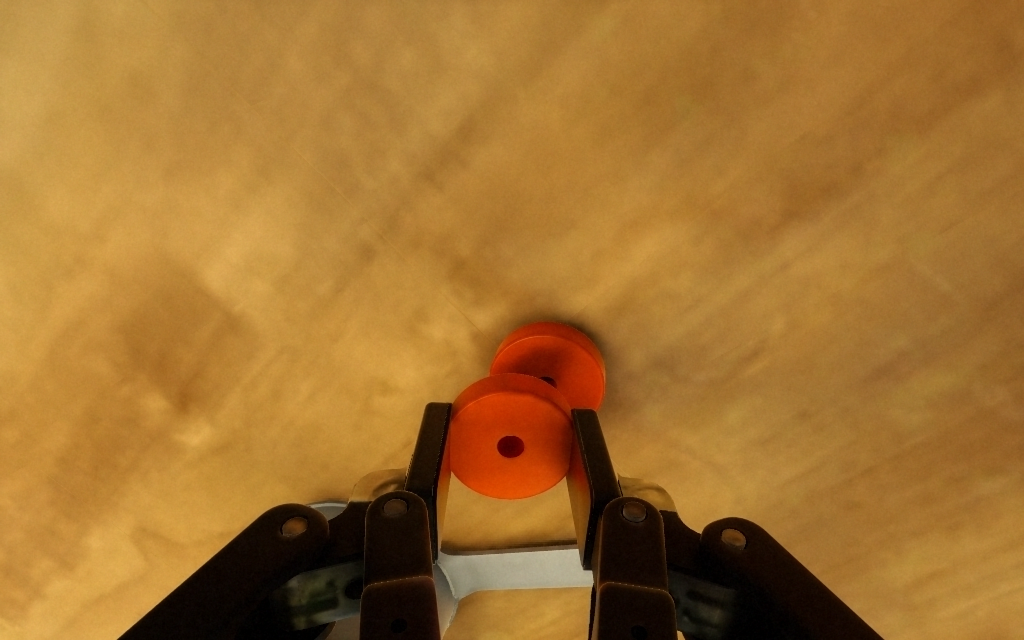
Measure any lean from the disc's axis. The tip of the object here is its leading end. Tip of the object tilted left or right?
Left

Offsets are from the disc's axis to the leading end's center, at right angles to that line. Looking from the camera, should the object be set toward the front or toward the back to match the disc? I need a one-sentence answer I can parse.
It should be set toward the front.

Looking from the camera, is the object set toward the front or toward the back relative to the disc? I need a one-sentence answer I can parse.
It is set toward the back.

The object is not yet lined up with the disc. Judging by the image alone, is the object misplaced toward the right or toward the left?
Toward the left

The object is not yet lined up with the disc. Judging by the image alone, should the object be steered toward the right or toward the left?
Toward the right

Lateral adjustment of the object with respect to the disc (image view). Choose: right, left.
Right

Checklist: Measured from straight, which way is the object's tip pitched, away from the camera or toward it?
The tip is pitched 2° away from the camera.
